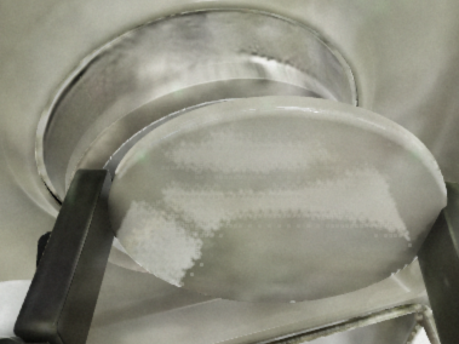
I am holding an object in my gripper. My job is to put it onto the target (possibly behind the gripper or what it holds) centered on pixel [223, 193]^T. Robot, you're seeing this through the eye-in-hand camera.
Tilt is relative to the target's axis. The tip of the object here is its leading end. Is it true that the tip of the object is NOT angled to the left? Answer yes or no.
yes
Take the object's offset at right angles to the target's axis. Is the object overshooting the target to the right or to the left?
right
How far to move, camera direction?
5 mm away from the camera.
